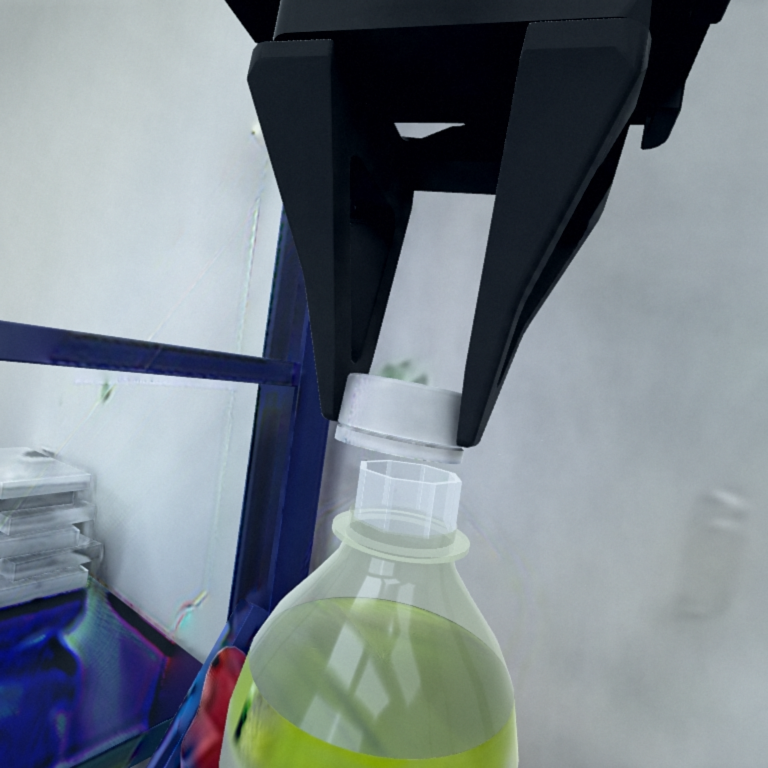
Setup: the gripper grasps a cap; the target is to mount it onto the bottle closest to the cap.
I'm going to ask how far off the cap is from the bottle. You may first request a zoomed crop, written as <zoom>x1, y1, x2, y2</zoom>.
<zoom>270, 300, 520, 550</zoom>
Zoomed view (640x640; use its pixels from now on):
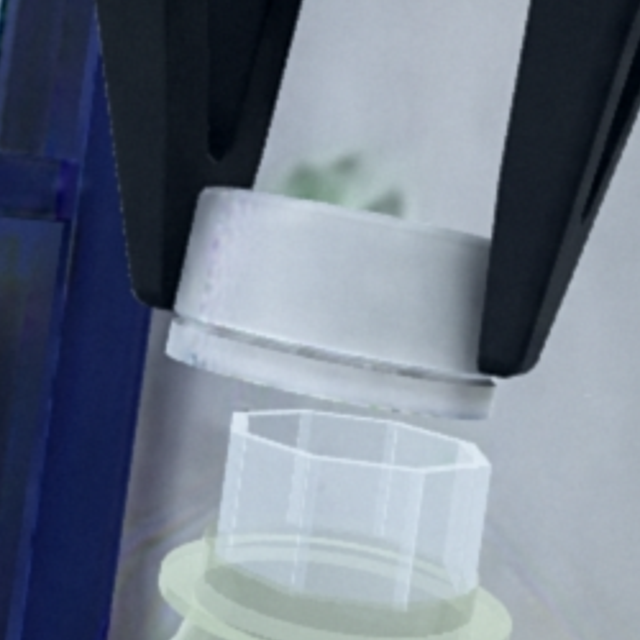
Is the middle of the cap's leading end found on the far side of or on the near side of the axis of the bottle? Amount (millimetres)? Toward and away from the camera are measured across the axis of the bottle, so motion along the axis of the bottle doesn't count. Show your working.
Leading end at x=327, y=382, bottle at x=356, y=437
Gap along the axis ≈ 4.0 mm
Pushed straight on, it lands at x=321, y=424
Its miss has a component of 8.0 px to the far side
Scale that way ≈ 1.96 px/mm
Offset = 8.0 / 1.96 = 4.1 mm
Final answer: far side, 4.1 mm
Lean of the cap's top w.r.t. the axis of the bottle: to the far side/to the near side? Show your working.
If it were straight, the cap would be seen about 82° from end-on
It's seen about 85° from end-on
Its top leans 85 - 82 = 3° to the far side, so its leading end points to the near side
Final answer: far side
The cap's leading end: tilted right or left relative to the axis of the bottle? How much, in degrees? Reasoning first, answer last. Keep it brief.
Leading end at x=327, y=382
10 mm back along its center line: x=347, y=277
If it were straight, that would be at x=341, y=277
The difference has a component of 6.3 px right
At about 10.65 px/mm, that's 6.3 / 10.65 = 0.6 mm
Its top leans asin(0.6 / 10) = 3° that way, so its leading end points left
Final answer: left, 3°
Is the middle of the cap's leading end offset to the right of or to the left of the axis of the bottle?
left
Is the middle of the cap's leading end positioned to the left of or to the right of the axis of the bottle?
left
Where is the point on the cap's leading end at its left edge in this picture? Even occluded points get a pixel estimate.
x=167, y=349
